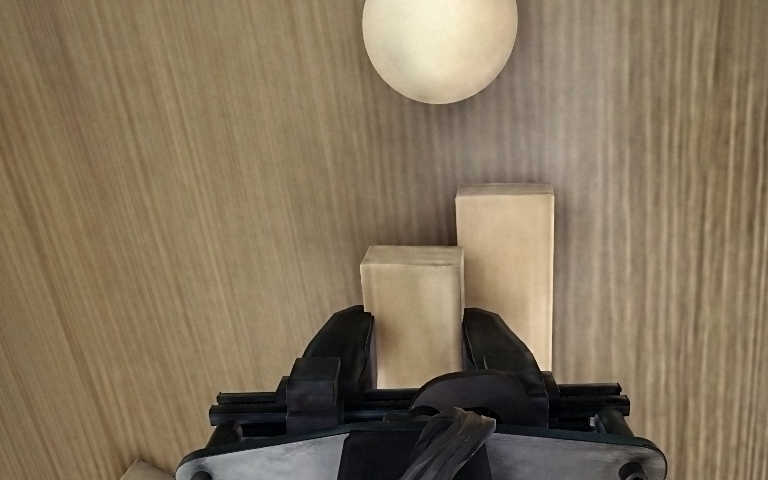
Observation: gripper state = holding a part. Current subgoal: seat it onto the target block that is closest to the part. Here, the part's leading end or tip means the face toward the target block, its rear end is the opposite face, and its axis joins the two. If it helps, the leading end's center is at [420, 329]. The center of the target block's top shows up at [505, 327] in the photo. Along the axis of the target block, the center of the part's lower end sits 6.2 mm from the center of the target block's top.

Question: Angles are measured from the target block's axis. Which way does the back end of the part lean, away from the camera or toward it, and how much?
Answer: Away from the camera, 2 degrees.

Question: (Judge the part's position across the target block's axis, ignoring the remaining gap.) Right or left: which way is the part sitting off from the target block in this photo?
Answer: left

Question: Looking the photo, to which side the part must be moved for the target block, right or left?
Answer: Right

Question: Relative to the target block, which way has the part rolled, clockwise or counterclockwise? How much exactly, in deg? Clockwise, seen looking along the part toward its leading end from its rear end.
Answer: 1 deg clockwise

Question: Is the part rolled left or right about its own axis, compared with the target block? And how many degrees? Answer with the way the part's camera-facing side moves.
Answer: 1 deg right

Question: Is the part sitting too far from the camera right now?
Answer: Yes

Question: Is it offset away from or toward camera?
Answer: Away

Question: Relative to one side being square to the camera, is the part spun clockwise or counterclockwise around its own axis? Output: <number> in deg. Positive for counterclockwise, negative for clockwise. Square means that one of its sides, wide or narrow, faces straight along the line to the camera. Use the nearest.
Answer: 14

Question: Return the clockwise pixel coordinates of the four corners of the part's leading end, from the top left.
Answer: [369, 245], [463, 245], [467, 406], [383, 401]

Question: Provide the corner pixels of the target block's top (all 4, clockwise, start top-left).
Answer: [454, 195], [555, 193], [551, 443], [464, 438]

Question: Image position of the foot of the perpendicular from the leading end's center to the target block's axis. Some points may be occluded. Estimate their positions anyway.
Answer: [505, 336]

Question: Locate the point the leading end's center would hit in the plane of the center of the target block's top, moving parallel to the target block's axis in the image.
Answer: [422, 320]

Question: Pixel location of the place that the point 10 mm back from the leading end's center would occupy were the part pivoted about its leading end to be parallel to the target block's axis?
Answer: [416, 345]

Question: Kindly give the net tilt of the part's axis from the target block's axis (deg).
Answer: 2
